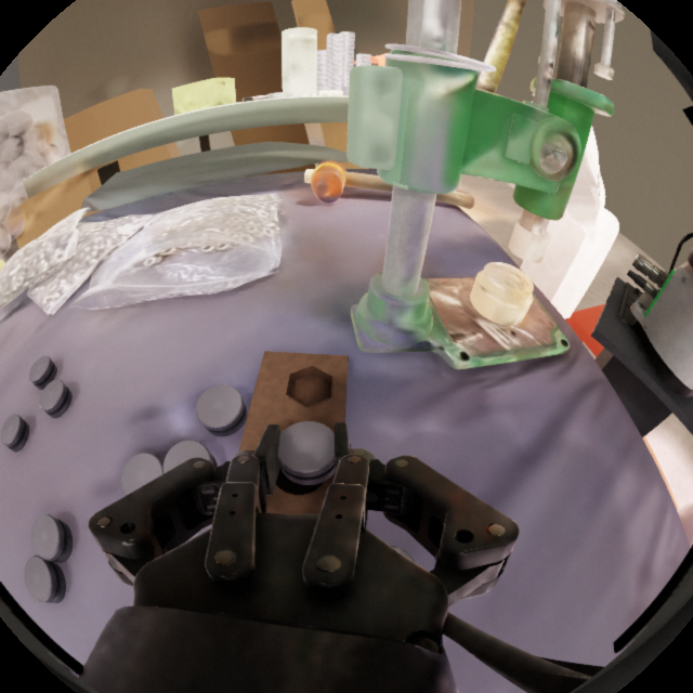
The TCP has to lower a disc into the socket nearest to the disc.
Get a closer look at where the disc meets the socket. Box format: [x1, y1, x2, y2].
[230, 410, 390, 570]
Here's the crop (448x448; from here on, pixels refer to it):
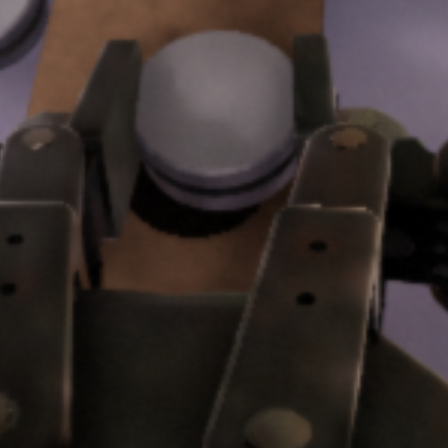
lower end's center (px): (223, 140)
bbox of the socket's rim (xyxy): [111, 81, 278, 237]
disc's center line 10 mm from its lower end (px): (218, 113)
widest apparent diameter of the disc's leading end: 164 px
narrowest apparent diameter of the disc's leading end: 136 px
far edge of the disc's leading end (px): (205, 78)
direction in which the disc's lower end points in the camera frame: [0.00, 0.81, 0.59]
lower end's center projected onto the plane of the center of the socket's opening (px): (224, 147)

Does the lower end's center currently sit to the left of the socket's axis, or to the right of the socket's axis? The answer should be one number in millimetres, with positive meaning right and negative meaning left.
6.6

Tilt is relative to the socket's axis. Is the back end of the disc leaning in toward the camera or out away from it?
away

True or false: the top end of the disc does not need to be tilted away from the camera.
True
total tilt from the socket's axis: 11°
